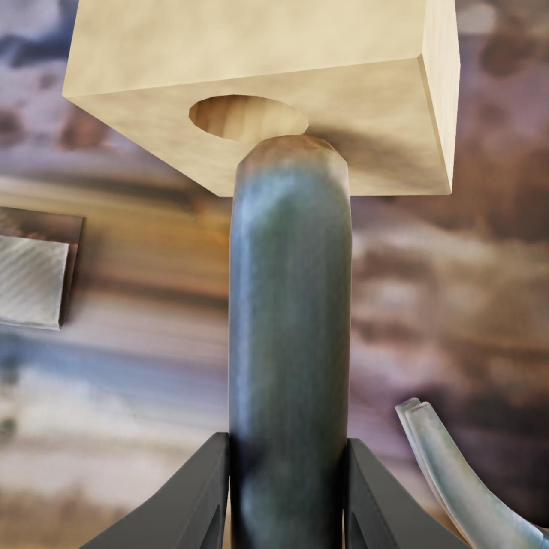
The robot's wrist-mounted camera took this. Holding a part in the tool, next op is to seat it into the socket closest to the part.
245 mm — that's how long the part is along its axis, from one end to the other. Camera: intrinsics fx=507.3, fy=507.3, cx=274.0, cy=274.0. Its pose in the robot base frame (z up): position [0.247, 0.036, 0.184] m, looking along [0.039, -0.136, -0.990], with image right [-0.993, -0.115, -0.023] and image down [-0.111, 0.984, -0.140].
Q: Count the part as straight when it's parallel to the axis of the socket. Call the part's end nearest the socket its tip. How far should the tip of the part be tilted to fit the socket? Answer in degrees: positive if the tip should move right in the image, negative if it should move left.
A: +5°
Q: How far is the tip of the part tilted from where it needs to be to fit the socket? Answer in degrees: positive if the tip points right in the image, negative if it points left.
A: -5°
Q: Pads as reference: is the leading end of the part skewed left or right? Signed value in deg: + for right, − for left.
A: -1
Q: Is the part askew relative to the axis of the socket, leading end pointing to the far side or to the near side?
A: far side
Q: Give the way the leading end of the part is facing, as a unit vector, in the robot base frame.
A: [0.10, -1.00, -0.03]
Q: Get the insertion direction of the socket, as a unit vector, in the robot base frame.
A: [0.00, -1.00, 0.00]
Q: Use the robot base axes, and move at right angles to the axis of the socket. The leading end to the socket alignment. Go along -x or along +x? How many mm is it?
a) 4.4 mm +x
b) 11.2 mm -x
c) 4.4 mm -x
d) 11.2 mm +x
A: d
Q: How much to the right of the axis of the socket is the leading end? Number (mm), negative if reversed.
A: 11.1
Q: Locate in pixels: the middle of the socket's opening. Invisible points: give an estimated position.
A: (247, 121)
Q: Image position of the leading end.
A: (291, 149)
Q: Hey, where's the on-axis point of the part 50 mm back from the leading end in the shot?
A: (288, 363)
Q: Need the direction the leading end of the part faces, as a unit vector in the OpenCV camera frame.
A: [0.02, -0.99, 0.17]
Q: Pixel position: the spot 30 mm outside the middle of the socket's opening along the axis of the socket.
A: (232, 243)
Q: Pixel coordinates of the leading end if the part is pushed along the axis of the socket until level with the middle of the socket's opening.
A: (294, 126)
